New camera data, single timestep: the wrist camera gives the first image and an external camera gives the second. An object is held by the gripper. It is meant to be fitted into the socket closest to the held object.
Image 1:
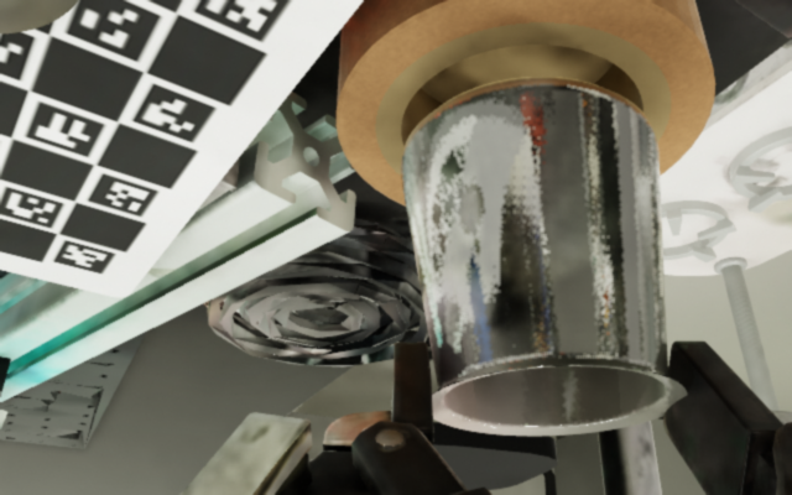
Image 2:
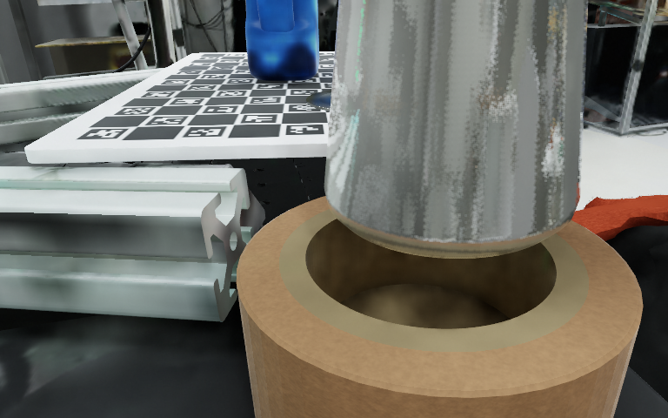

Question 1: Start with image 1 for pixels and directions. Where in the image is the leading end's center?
(524, 146)
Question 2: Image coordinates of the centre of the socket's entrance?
(519, 130)
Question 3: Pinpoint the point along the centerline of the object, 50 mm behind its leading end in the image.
(539, 328)
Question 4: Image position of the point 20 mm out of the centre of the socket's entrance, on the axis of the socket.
(525, 191)
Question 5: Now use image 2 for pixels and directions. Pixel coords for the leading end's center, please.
(443, 205)
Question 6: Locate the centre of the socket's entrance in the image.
(425, 251)
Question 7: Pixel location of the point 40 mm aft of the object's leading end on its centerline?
(449, 49)
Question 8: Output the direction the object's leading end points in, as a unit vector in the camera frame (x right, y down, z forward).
[0.06, 0.90, 0.43]
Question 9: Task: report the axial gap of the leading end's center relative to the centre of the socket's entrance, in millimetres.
11 mm
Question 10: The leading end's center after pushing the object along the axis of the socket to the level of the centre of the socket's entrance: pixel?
(441, 241)
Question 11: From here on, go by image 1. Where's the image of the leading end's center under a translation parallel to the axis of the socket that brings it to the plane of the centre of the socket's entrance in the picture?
(520, 113)
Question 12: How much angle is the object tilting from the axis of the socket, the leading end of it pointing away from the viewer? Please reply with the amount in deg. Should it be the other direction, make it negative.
-2
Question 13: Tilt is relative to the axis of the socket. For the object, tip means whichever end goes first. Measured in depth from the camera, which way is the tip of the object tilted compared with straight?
Toward the camera
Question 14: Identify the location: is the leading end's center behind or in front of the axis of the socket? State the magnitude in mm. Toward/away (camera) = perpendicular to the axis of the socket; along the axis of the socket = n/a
In front, 7 mm
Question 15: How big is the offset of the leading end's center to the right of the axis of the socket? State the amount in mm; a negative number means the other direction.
+1
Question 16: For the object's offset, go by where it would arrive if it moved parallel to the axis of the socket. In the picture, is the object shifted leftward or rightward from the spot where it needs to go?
It's shifted rightward.
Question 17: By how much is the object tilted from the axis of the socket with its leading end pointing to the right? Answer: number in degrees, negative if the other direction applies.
0
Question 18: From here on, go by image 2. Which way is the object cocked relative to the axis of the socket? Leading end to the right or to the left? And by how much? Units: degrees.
Right, 1°
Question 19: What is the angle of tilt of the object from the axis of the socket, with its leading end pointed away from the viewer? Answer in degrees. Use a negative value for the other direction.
+1
